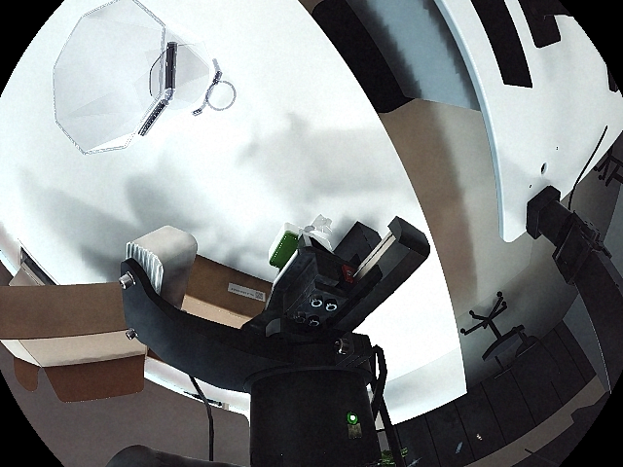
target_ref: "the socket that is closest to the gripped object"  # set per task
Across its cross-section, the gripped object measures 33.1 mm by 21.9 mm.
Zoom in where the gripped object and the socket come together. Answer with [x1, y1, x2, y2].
[240, 170, 400, 330]
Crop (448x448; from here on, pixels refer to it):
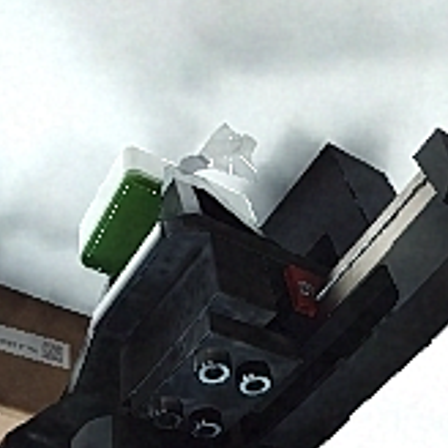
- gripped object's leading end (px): [229, 255]
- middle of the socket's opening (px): [304, 287]
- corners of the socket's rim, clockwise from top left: [327, 230], [345, 275], [281, 343], [269, 296]
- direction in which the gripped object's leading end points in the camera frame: [0.85, 0.39, 0.35]
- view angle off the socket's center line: 56 degrees
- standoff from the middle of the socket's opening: 31.6 mm
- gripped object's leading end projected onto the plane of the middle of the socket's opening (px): [308, 287]
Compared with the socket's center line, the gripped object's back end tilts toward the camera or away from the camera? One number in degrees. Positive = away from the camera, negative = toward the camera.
+1
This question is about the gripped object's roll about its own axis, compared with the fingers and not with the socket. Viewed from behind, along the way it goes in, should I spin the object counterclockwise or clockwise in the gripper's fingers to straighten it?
clockwise
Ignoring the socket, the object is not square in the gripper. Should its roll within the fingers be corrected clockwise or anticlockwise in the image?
Clockwise
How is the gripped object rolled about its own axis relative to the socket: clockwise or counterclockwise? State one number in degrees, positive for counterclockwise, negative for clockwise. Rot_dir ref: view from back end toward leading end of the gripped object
+6
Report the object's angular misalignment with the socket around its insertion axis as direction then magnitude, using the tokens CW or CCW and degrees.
CCW 6
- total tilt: 1 degree
